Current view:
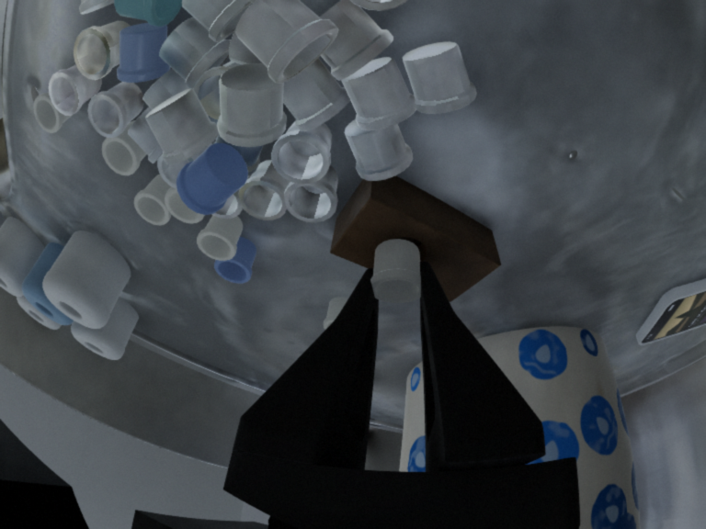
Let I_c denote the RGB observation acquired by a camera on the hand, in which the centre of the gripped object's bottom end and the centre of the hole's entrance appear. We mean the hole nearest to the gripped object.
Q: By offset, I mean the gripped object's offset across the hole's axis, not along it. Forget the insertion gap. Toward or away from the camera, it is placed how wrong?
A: Too much toward the camera
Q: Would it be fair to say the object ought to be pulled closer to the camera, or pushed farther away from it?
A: pushed
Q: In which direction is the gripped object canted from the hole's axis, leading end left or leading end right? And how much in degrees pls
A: 0.1 deg left
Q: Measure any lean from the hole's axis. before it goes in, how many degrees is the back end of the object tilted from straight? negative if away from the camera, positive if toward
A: -7.3°
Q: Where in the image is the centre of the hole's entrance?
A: (403, 253)
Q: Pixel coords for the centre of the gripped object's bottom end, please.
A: (397, 251)
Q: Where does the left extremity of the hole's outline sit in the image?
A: (380, 253)
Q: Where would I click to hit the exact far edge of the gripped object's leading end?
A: (397, 263)
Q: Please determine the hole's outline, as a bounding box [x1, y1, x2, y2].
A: [380, 237, 426, 268]
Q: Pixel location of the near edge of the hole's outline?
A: (403, 237)
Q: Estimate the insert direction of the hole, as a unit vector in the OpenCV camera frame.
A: [0.09, -0.76, 0.64]
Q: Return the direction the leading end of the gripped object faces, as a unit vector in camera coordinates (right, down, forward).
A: [0.08, -0.84, 0.54]
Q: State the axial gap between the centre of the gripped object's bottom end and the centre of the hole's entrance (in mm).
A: 2.4
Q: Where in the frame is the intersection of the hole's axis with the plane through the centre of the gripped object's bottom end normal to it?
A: (403, 258)
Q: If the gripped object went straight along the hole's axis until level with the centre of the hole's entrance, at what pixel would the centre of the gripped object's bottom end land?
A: (397, 246)
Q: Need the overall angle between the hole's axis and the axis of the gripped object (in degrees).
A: 7.3
